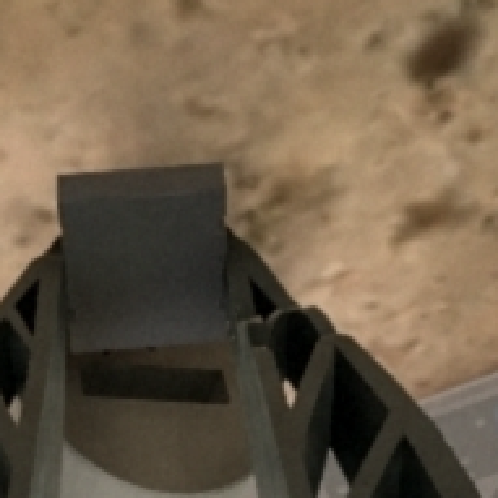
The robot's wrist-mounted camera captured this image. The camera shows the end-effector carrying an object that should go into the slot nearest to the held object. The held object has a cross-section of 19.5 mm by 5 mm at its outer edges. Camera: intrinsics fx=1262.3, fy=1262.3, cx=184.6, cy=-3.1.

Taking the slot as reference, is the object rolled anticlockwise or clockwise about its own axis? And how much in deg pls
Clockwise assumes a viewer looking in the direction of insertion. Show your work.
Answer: Across its leading end, its midline runs from (98, 353) to (199, 345)
Matched to the slot, that would run from (98, 357) to (198, 340)
So it's rolled about 6° clockwise
Answer: Clockwise, 6 degrees
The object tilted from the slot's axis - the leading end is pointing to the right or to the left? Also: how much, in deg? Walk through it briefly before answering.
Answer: Leading end at (148, 349)
20 mm back along its center line: (142, 234)
If it were straight, that would be at (199, 237)
The difference has a component of 52.6 px to the left
At about 8.35 px/mm, that's 52.6 / 8.35 = 6.3 mm
Its rear end leans asin(6.3 / 20) = 18° that way, so its leading end points to the right
Answer: Right, 18 degrees
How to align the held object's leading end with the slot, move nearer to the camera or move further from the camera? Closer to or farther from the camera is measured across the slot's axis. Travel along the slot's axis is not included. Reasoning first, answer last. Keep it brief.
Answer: Leading end at (148, 349), slot at (155, 382)
Gap along the axis ≈ 3.2 mm
Pushed straight in, it lands at (141, 365)
Its miss has a component of 8.9 px further from the camera
Scale that way ≈ 5.73 px/mm
Offset = 8.9 / 5.73 = 1.6 mm
Answer: Nearer
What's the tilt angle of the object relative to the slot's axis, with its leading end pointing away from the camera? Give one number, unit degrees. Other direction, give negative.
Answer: 8
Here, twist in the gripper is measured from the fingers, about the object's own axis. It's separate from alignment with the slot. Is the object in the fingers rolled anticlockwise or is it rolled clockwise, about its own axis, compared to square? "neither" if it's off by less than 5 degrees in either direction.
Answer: neither
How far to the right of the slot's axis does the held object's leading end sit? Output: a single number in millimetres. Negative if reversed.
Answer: -2.6
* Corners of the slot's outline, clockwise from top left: (77, 360), (222, 370), (231, 404), (83, 396)
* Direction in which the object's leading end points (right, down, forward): [0.02, 0.84, 0.54]
